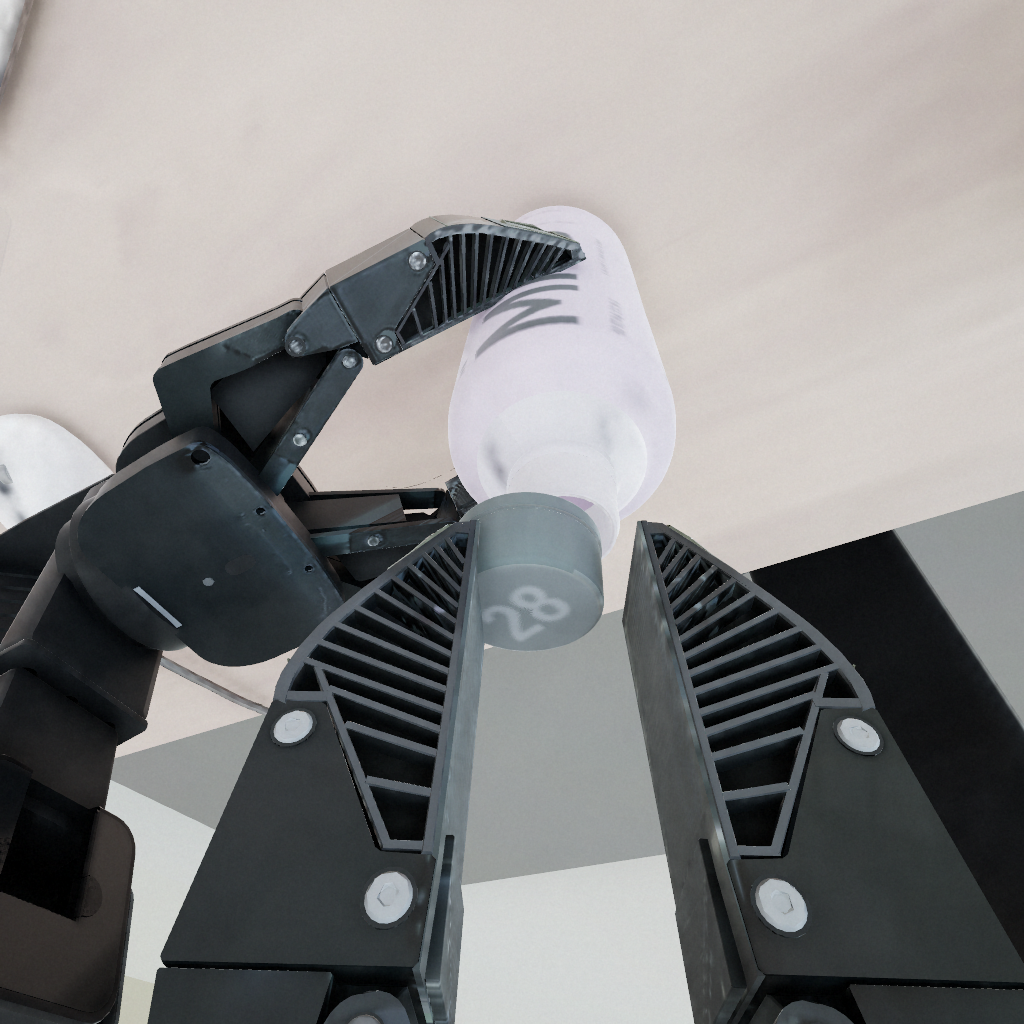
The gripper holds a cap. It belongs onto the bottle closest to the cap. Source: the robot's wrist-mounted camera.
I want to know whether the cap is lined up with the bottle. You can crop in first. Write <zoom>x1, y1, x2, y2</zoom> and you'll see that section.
<zoom>330, 370, 680, 720</zoom>
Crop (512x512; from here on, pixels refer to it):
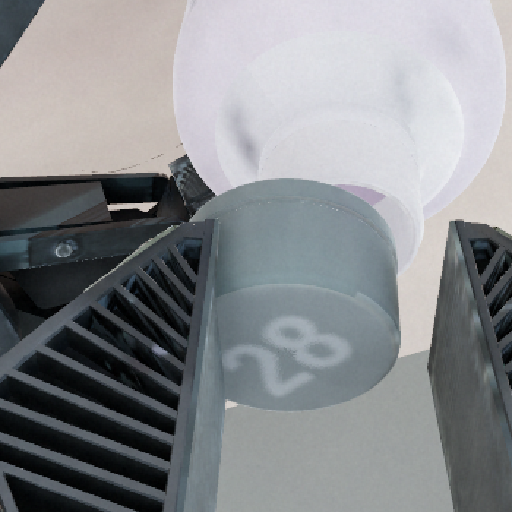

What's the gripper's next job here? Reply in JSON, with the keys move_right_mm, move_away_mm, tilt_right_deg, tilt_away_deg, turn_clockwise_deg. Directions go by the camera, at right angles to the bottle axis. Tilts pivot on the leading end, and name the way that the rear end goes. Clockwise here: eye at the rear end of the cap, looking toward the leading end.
{"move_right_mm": 7.8, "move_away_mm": 4.1, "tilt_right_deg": -1, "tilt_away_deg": -5, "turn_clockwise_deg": 0}
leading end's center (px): (287, 254)
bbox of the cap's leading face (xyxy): [180, 175, 396, 321]
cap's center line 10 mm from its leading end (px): (287, 310)
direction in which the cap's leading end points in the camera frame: [0.03, -0.71, 0.71]
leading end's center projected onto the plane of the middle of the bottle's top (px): (289, 219)
